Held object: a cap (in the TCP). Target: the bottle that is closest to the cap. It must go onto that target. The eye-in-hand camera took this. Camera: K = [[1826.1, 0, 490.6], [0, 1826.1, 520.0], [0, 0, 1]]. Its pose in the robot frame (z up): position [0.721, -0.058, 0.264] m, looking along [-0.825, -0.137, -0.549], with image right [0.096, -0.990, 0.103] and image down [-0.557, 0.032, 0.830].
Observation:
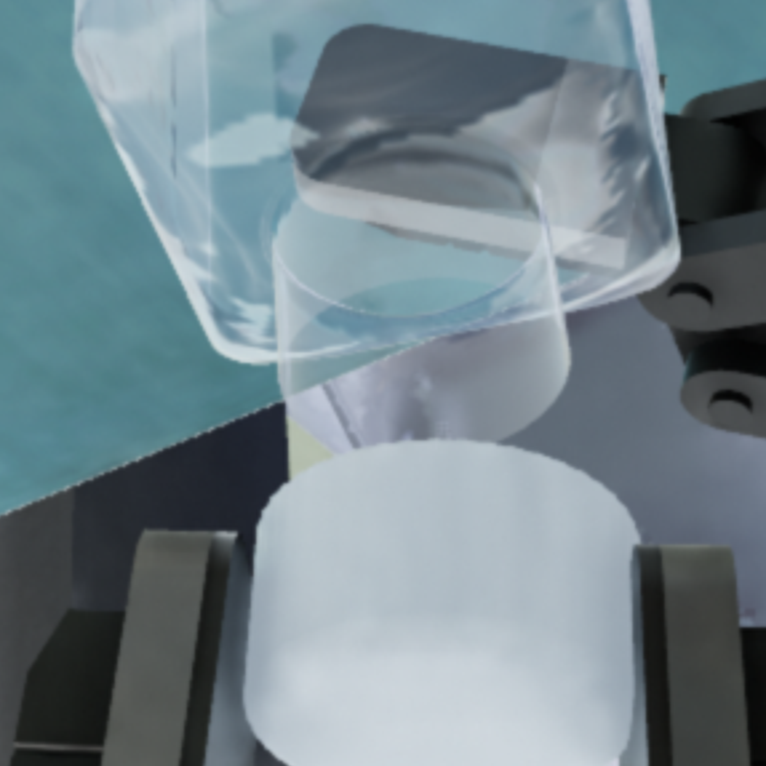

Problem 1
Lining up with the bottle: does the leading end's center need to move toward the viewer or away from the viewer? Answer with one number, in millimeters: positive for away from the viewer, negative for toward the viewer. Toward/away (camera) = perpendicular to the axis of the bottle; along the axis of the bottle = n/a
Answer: 0.3
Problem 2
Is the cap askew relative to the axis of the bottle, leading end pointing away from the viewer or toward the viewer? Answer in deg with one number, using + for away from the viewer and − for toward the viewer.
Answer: -1
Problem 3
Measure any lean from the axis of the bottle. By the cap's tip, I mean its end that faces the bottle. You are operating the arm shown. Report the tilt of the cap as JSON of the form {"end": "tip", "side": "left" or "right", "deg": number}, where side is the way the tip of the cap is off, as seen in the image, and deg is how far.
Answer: {"end": "tip", "side": "right", "deg": 7}
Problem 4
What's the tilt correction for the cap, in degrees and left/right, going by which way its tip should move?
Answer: 7° left
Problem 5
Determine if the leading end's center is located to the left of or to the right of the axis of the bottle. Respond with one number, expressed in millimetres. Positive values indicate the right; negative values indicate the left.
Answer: 0.4
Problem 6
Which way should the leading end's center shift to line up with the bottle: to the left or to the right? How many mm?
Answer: 0.4 mm left
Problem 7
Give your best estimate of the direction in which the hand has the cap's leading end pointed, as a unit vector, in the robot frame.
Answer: [0.03, -0.12, -0.99]
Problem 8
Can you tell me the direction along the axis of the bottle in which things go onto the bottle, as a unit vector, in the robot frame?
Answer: [0.00, 0.00, -1.00]
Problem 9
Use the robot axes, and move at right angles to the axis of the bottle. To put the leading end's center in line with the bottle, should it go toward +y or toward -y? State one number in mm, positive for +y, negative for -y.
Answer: 0.4
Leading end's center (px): (448, 545)
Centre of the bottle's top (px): (408, 222)
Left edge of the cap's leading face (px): (258, 545)
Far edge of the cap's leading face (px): (458, 636)
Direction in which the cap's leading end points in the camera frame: [0.02, -0.85, 0.53]
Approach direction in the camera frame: [-0.10, -0.83, 0.55]
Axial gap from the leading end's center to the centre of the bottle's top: 33.8 mm
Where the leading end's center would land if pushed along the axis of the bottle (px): (413, 220)
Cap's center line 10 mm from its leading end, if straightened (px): (460, 658)
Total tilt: 7°
